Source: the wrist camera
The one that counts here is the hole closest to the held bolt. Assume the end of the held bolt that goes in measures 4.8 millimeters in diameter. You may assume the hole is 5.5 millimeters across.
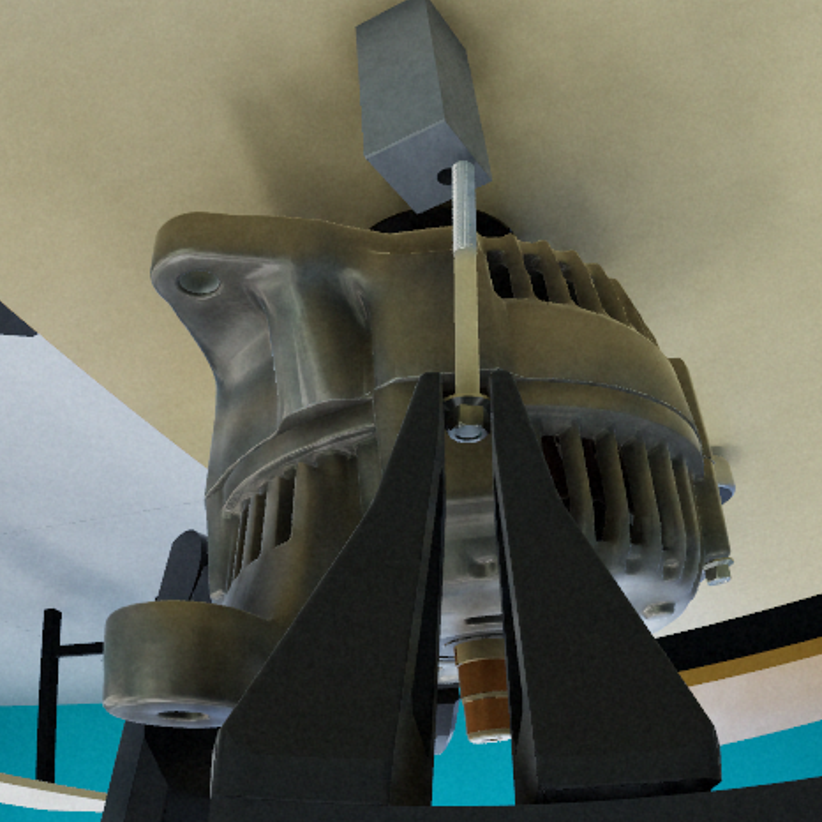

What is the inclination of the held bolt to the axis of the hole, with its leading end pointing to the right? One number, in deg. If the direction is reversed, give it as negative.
6.0

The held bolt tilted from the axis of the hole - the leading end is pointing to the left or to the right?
Right

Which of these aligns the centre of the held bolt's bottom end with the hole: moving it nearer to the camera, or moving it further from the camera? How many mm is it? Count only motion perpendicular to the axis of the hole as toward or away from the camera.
Further, 4.9 mm

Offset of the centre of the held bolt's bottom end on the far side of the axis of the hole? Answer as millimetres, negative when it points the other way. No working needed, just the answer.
-4.9

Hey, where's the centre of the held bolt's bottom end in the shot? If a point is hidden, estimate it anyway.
(463, 166)

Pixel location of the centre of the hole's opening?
(449, 176)

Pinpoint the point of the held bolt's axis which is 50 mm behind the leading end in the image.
(467, 366)

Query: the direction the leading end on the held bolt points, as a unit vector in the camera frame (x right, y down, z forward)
[0.02, -0.80, 0.60]

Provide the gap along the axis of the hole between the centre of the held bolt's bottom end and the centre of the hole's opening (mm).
2.2 mm

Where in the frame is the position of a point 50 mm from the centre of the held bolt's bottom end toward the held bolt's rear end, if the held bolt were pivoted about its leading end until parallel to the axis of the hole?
(496, 364)

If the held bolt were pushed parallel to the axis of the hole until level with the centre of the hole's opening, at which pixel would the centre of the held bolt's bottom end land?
(461, 158)
